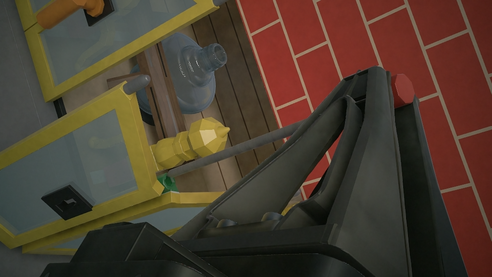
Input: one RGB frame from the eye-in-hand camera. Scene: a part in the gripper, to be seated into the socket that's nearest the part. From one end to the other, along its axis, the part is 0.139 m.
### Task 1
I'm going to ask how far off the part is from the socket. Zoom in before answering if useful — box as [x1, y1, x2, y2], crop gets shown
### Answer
[130, 120, 230, 220]
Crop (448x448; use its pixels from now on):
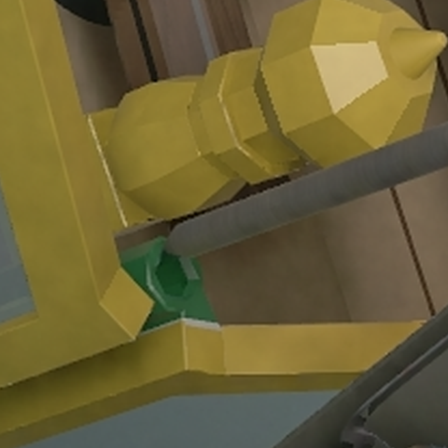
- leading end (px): (169, 246)
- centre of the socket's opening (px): (176, 274)
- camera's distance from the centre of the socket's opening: 25.7 cm
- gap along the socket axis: 1.9 mm
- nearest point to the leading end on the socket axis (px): (187, 270)
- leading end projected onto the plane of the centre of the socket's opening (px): (157, 251)
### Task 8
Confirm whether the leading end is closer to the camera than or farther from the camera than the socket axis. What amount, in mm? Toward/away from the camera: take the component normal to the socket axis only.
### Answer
1.6 mm closer
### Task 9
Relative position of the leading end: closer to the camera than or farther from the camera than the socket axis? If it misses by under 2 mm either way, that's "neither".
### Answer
neither
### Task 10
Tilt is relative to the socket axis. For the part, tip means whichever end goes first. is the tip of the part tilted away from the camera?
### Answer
yes
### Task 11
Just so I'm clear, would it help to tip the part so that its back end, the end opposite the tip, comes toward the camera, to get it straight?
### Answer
No
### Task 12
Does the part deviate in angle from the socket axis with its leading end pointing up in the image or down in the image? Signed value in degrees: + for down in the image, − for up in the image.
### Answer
0
